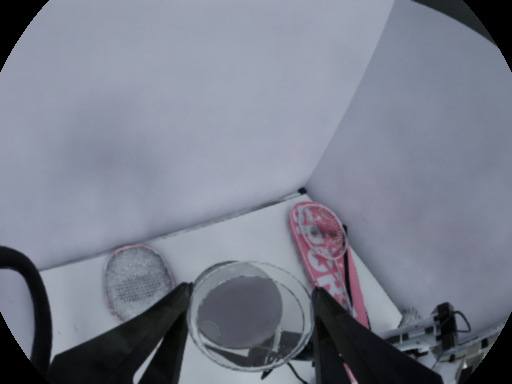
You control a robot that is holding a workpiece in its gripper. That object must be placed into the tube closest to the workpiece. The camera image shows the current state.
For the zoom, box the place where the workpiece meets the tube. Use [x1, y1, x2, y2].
[160, 184, 360, 384]
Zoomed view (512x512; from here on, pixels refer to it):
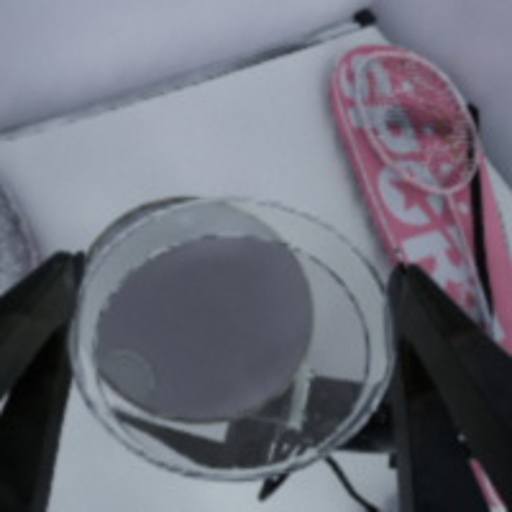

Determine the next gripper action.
Swing the workpiece's back end 14° right and 12° down in the image, pivoting on its leading end. Shift the workpiece 3.8 mm left and 13.3 mm up in the image. Then guide it straight in.
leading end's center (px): (231, 344)
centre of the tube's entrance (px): (199, 305)
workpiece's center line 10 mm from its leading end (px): (231, 328)
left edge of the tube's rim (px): (79, 288)
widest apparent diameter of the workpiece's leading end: 277 px
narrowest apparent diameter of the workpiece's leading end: 241 px
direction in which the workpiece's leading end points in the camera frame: [-0.03, 0.85, 0.53]
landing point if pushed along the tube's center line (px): (212, 354)
